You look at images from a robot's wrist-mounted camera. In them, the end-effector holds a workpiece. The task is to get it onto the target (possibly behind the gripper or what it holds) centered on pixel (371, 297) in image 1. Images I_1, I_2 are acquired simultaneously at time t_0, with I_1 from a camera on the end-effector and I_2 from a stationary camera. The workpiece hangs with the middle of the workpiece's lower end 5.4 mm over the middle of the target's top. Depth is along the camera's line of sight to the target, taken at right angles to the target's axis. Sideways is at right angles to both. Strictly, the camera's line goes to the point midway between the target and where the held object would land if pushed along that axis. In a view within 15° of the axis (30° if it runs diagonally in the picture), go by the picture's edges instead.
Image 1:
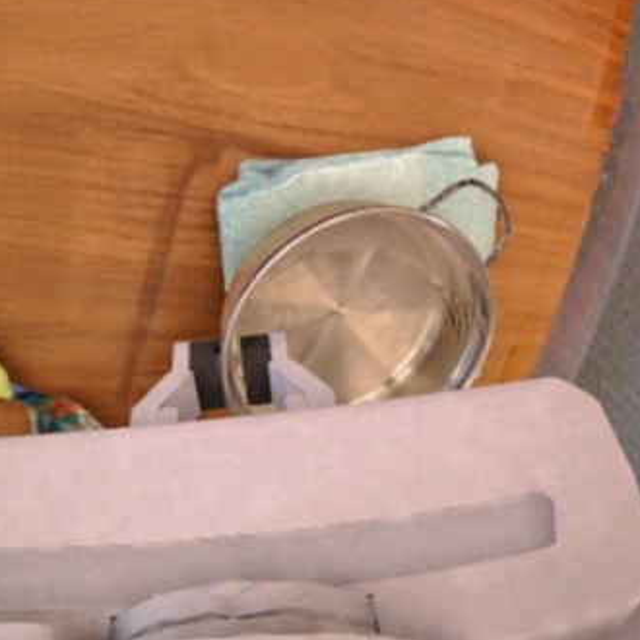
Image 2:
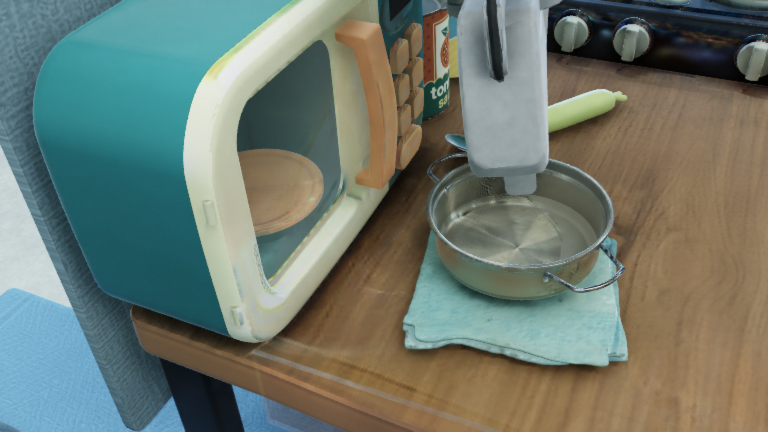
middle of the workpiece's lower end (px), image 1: [337, 311]
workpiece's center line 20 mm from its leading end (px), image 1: [356, 336]
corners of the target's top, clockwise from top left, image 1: [221, 174], [501, 154], [475, 388], [241, 436]
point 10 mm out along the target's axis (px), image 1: [382, 308]
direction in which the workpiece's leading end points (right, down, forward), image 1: [-0.25, -0.46, 0.85]
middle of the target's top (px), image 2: [514, 274]
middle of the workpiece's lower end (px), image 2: [516, 248]
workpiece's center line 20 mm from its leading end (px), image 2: [517, 220]
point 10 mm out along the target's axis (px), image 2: [516, 261]
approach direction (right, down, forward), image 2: [0.05, 0.78, 0.63]
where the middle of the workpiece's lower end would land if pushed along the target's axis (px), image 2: [515, 255]
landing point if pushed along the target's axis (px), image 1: [332, 305]
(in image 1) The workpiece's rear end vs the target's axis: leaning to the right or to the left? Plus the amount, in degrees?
1° left
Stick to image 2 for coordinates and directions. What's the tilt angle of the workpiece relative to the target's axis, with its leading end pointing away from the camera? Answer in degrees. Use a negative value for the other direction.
0
